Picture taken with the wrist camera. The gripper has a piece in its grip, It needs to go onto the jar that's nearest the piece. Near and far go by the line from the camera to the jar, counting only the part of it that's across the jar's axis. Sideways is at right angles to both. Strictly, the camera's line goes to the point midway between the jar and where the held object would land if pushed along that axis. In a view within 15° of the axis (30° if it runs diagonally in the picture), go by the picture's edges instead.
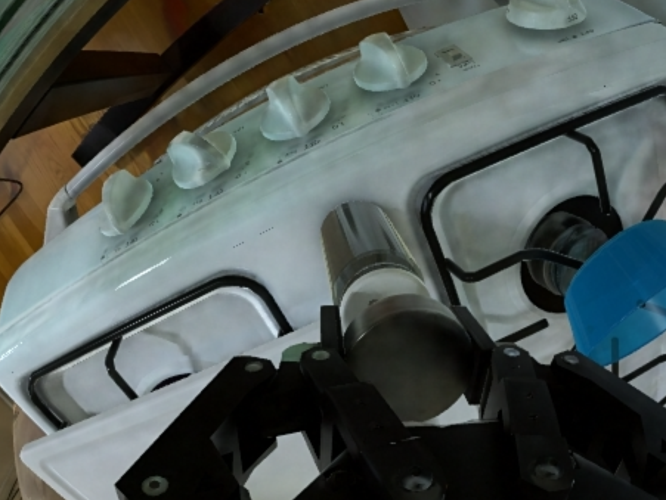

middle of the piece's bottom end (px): [402, 351]
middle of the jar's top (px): [388, 316]
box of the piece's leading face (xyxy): [339, 293, 462, 402]
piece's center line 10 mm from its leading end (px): [408, 366]
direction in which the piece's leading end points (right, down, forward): [-0.01, -0.38, 0.92]
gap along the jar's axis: 34.6 mm
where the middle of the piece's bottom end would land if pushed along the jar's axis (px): [383, 301]
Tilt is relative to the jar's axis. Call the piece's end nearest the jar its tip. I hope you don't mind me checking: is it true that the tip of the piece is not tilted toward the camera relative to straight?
Yes
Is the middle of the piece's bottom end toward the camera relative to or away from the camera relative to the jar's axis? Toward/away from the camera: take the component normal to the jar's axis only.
toward
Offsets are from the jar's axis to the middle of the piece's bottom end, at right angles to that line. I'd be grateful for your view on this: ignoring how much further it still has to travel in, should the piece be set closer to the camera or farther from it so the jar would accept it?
farther
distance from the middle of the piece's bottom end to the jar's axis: 7.7 mm
